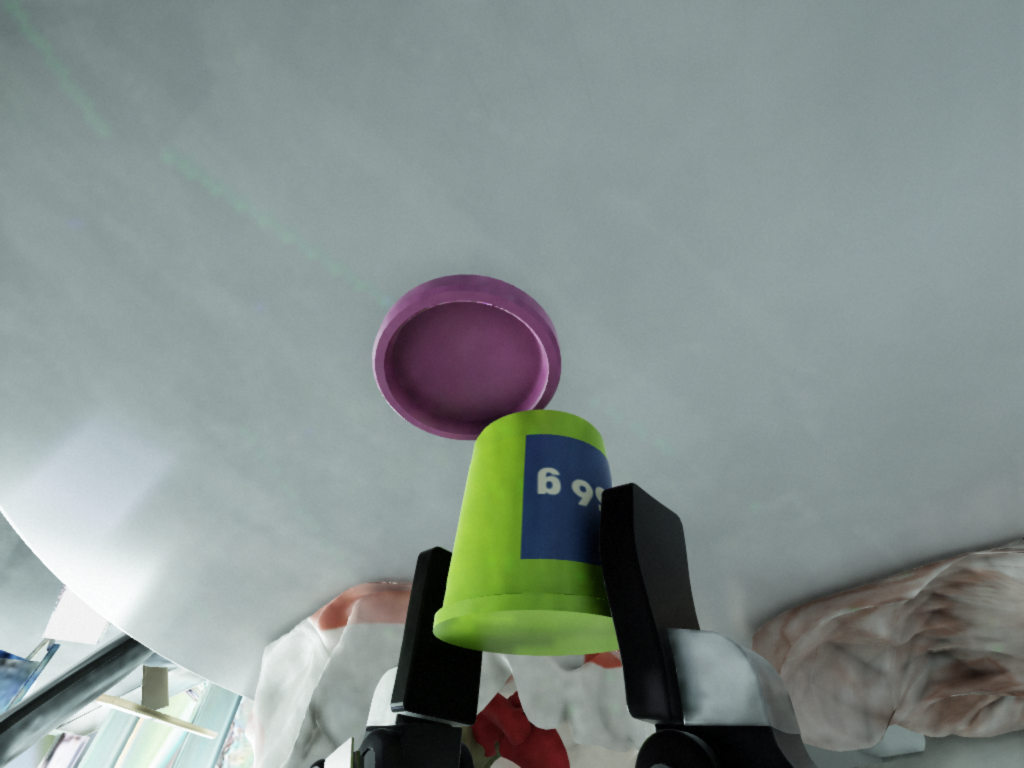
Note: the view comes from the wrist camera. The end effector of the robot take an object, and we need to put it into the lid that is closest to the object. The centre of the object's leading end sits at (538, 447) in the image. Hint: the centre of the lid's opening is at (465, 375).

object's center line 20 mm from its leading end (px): (538, 516)
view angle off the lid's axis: 40°
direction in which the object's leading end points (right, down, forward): [0.03, -0.77, 0.64]
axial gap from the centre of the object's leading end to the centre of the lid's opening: 4.9 mm
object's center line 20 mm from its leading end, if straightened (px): (540, 509)
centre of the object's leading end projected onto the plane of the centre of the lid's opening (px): (537, 435)
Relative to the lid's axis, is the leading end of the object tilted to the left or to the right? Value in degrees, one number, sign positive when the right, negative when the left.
1
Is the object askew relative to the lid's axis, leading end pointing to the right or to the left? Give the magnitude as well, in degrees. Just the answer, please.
1° right
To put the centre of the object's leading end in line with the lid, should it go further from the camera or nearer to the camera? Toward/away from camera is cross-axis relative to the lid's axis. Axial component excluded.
nearer
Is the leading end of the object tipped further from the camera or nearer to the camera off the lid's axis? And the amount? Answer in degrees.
10° nearer
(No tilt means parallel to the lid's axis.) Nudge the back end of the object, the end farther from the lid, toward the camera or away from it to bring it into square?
Toward the camera
